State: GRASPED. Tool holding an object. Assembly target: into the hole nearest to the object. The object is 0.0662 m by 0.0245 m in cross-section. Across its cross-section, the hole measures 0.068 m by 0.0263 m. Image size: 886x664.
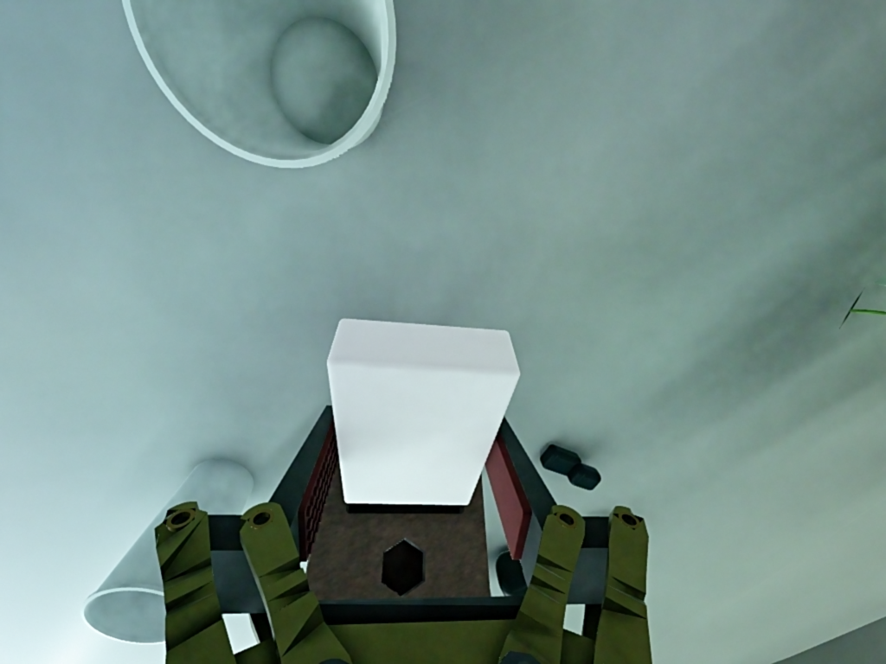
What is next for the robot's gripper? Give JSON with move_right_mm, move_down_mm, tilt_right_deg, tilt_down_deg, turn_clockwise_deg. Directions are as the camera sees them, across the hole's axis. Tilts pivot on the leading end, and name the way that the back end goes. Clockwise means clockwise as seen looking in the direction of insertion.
{"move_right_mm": 0.1, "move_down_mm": 0.4, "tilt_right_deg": 1, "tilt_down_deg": 15, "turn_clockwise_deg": -1}
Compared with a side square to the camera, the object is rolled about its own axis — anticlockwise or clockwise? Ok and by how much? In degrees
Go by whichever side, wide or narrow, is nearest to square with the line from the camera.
anticlockwise, 5 degrees
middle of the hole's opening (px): [407, 488]
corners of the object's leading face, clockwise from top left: [352, 460], [465, 463], [468, 506], [344, 504]
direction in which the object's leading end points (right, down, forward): [-0.13, 0.76, 0.64]
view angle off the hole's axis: 10 degrees
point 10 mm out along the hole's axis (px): [408, 485]
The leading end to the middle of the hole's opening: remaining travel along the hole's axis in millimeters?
Can't tell exactly from nearly end-on: probably 12 to 35 mm. A look from the side would help.
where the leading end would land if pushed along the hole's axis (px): [407, 487]
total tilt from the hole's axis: 15 degrees
